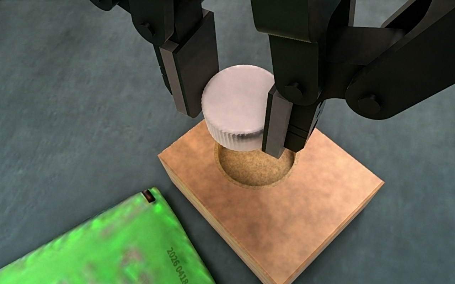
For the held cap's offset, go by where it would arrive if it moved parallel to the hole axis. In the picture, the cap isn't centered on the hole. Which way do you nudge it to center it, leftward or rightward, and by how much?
Rightward, 4.6 mm

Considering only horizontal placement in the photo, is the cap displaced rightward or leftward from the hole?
It's displaced leftward.

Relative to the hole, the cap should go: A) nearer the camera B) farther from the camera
A

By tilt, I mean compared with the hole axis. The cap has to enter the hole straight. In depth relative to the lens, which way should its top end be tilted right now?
Away from the lens

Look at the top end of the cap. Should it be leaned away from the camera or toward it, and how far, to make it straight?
Away from the camera, 3 degrees

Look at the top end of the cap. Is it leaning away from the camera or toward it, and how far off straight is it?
Toward the camera, 3 degrees
